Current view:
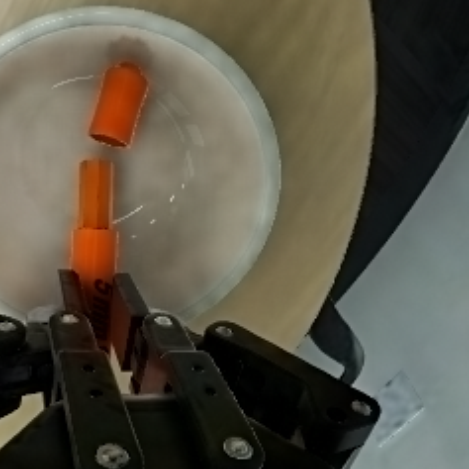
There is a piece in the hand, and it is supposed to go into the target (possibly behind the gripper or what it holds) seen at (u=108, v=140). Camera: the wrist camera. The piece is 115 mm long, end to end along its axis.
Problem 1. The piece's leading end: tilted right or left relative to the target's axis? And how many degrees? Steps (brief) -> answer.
Leading end at (96, 163)
50 mm back along its center line: (92, 290)
If it were straight, that would be at (58, 282)
The difference has a component of 34.0 px right
At about 2.54 px/mm, that's 34.0 / 2.54 = 13.4 mm
Its back end leans asin(13.4 / 50) = 16° that way, so its leading end points left
Answer: left, 16°
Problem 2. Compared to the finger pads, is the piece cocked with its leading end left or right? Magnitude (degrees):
0°
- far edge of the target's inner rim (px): (107, 144)
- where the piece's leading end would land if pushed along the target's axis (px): (103, 141)
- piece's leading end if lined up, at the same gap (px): (101, 163)
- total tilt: 17°
